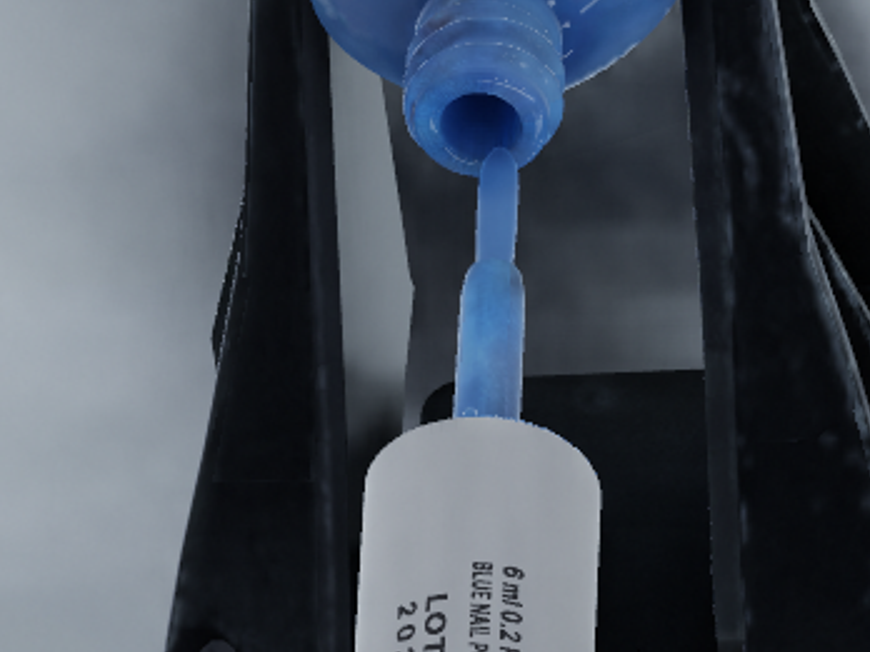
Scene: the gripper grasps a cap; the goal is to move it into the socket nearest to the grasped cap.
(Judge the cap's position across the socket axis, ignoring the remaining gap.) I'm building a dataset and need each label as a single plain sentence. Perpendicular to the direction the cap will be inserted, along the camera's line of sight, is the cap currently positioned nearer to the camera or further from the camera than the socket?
It is positioned further from the camera.
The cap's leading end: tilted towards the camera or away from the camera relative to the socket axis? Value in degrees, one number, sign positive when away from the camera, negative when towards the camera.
-1
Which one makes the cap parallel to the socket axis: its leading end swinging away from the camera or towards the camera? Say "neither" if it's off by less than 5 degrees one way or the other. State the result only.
neither
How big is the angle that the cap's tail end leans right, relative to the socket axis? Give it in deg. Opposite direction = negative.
+1
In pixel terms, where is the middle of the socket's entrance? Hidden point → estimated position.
x=480, y=126
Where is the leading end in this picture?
x=500, y=153
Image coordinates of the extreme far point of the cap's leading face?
x=499, y=166
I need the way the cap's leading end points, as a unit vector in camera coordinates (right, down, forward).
[0.05, -0.84, 0.54]
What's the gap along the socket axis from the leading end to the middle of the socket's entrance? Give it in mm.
0 mm
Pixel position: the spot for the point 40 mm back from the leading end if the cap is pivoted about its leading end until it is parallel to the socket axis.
x=473, y=550
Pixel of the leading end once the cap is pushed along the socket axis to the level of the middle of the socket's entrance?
x=500, y=151
